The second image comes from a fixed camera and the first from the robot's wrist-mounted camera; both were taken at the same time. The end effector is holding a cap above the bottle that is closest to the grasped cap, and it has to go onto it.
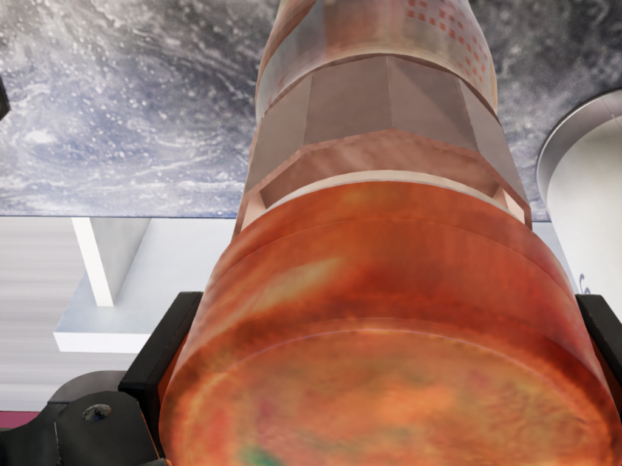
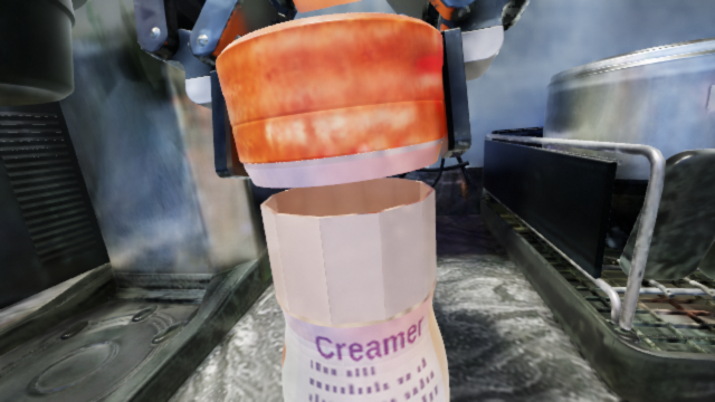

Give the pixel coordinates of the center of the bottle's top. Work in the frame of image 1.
(380, 266)
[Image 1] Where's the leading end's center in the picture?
(384, 309)
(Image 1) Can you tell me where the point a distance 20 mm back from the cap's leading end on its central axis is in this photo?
(383, 386)
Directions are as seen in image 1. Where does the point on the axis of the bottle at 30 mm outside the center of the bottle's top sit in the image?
(384, 374)
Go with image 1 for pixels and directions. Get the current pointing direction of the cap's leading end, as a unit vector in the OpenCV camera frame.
[0.09, -0.60, 0.79]
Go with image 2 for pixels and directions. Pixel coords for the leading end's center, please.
(346, 167)
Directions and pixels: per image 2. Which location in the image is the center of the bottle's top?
(348, 192)
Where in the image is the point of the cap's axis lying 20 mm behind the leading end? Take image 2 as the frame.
(338, 111)
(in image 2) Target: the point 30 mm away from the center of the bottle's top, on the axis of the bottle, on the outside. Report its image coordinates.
(340, 111)
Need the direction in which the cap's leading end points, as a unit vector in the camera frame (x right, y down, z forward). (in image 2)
[0.12, 0.96, 0.24]
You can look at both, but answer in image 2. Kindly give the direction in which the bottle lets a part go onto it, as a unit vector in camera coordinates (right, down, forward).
[0.08, 0.97, 0.24]
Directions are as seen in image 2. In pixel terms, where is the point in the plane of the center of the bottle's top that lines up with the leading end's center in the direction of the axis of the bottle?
(348, 194)
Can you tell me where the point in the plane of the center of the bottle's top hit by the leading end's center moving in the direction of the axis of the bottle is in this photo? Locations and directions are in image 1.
(383, 276)
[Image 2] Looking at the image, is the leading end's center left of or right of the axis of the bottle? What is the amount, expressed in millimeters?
0.1 mm right
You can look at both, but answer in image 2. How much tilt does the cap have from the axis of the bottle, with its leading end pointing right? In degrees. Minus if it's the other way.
2
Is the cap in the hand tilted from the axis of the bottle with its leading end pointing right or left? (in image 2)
Right
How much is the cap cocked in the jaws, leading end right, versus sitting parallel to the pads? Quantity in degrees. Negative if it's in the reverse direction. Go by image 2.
0
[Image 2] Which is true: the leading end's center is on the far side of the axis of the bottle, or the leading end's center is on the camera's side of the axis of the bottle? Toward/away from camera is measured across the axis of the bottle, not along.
Camera's side
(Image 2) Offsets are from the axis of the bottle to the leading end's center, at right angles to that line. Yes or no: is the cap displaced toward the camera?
Yes
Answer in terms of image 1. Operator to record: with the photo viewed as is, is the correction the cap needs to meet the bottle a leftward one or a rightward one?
Leftward
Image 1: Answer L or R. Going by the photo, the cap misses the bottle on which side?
R
